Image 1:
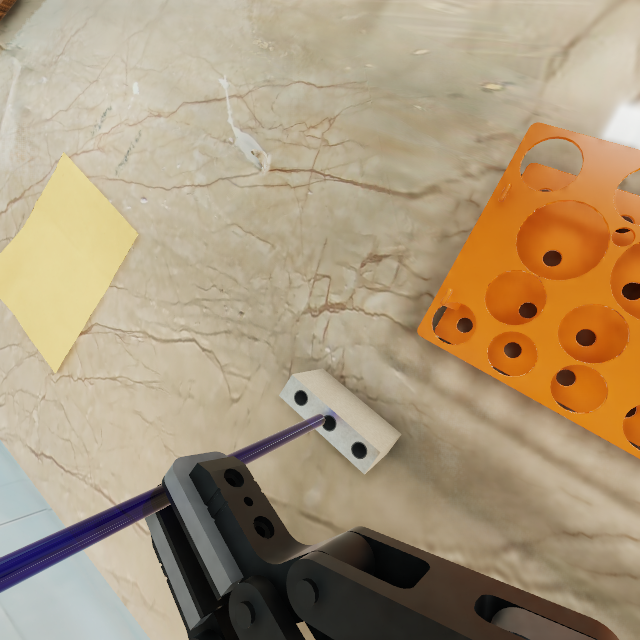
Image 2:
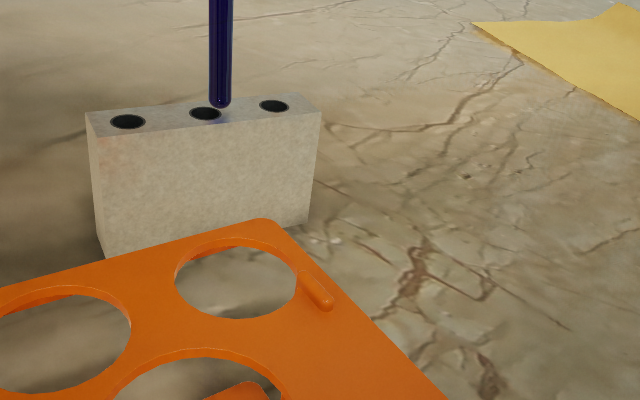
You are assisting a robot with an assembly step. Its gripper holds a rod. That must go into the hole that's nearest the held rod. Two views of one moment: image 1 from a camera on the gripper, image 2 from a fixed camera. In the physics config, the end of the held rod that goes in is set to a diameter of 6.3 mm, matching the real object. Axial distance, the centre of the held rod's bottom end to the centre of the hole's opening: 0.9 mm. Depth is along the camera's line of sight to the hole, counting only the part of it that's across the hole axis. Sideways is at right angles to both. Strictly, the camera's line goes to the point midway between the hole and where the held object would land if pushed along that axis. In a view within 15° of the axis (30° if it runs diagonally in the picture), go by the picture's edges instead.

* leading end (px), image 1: (321, 418)
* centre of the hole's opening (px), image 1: (328, 423)
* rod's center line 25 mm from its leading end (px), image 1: (299, 429)
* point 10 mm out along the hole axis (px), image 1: (320, 427)
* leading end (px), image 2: (219, 107)
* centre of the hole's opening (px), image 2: (205, 113)
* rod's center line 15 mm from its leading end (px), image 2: (220, 55)
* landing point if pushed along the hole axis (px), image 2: (219, 111)
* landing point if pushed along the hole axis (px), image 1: (322, 418)
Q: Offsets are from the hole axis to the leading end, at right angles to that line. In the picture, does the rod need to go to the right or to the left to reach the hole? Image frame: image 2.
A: It needs to go to the left.
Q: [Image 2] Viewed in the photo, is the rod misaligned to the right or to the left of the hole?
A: Right
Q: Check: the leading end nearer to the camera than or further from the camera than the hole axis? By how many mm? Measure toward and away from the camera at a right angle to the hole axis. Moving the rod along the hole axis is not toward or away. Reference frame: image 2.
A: 2.0 mm further
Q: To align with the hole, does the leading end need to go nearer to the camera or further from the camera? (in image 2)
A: nearer
